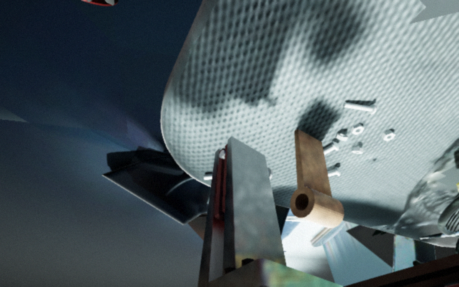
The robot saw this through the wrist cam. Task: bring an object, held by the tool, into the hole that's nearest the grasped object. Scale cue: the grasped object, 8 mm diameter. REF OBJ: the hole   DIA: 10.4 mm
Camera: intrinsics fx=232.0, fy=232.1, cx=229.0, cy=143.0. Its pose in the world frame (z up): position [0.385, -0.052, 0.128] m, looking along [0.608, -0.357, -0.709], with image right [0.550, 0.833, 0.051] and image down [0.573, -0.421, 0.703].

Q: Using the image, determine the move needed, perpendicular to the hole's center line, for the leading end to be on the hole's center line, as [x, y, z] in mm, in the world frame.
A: [-0.4, 0.9, 12.0]
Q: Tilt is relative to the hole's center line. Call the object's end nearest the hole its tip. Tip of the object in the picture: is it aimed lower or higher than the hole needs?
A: lower
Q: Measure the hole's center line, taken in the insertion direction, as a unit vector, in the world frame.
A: [0.92, 0.39, 0.00]
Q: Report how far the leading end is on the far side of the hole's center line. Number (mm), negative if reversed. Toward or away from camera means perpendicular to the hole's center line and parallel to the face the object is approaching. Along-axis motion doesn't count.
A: 9
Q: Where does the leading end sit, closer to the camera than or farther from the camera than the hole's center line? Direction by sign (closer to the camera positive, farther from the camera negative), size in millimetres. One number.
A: -9
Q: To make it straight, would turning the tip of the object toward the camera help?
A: Yes
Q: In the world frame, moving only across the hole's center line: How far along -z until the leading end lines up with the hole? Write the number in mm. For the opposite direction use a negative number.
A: -12
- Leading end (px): (269, 175)
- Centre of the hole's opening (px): (301, 201)
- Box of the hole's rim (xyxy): [295, 193, 308, 210]
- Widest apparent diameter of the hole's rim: 17 px
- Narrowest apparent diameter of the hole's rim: 13 px
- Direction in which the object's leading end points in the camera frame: [0.80, 0.39, 0.46]
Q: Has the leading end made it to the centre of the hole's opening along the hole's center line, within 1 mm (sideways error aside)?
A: No
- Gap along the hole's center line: 22 mm
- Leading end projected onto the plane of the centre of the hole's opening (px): (295, 185)
